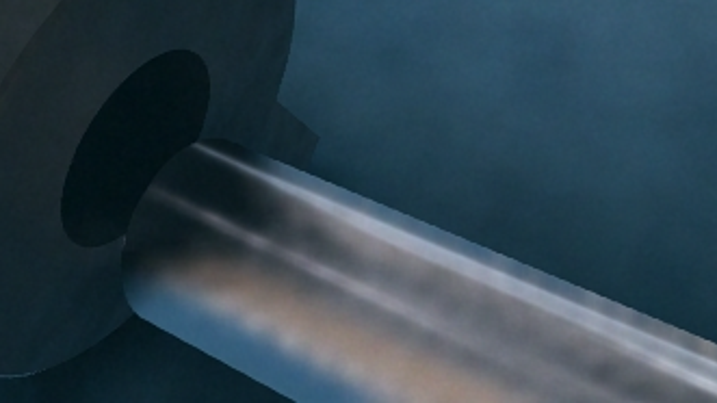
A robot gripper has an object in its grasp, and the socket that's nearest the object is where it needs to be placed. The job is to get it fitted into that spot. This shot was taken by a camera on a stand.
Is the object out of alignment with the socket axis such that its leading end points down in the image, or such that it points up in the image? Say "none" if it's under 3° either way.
Down

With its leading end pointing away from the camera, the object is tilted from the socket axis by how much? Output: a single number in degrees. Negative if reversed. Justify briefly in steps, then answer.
If it were straight, the object would be seen about 67° from end-on
It's seen about 55° from end-on
Its back end leans 67 - 55 = 12° towards the camera, so its leading end points away from the camera
So: 12

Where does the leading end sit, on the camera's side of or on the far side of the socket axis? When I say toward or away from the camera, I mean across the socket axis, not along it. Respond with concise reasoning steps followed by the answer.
Leading end at (188, 230), socket at (139, 149)
Gap along the axis ≈ 5.7 mm
Pushed straight in, it lands at (158, 210)
Its miss has a component of 48.8 px away from the camera
Scale that way ≈ 3.15 px/mm
Offset = 48.8 / 3.15 = 15.5 mm
So: Far side
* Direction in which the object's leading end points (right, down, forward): [-0.76, -0.30, 0.58]
